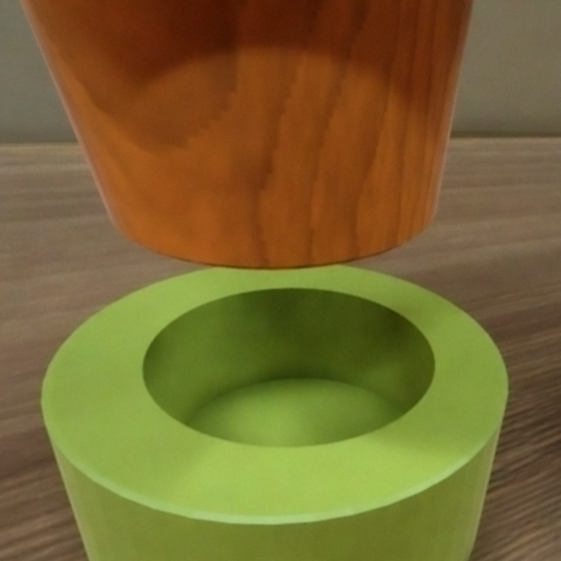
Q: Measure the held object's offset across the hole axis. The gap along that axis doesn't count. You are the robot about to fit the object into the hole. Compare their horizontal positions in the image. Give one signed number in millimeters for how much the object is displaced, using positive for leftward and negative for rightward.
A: +2 mm
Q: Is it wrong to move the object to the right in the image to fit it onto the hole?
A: No
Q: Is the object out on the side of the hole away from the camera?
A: No
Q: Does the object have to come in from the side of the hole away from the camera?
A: No
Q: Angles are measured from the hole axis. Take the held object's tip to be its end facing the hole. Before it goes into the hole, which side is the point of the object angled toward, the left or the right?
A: It's angled toward the right.
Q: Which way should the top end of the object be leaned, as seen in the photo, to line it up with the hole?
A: Right
